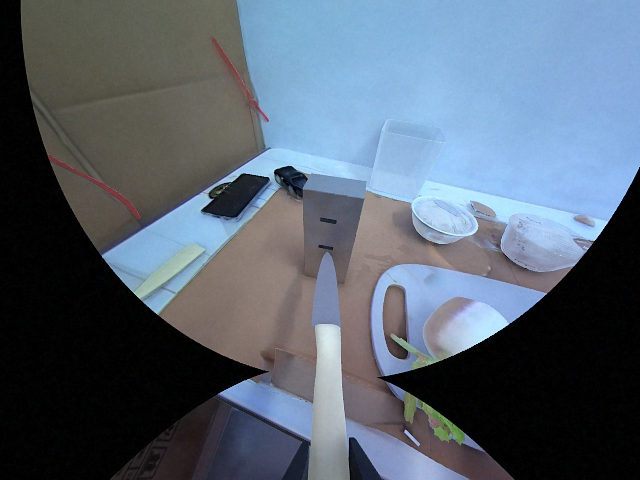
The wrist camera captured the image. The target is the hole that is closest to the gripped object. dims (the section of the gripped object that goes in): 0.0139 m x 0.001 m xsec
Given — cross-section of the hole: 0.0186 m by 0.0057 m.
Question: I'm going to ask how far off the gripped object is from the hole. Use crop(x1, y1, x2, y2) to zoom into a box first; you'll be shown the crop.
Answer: crop(270, 200, 370, 300)
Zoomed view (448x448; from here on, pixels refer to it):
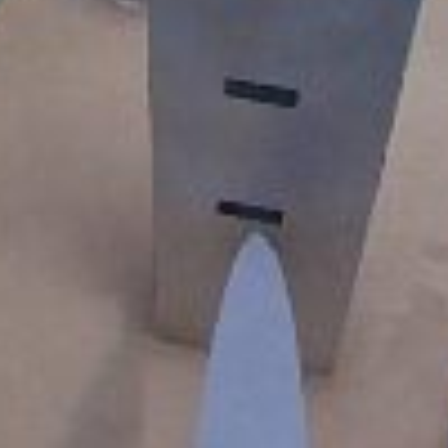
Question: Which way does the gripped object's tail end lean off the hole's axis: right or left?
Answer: Right
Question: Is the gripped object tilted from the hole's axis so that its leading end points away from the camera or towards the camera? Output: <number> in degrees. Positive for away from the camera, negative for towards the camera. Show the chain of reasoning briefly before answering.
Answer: If it were straight, the gripped object would be seen about 49° from end-on
It's seen about 35° from end-on
Its tail end leans 49 - 35 = 14° towards the camera, so its leading end points away from the camera
So: 14
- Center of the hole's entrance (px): (249, 212)
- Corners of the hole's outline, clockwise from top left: (216, 198), (283, 211), (281, 225), (215, 213)
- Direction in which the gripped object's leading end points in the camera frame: [0.04, -0.51, 0.86]
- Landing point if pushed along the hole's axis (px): (260, 221)
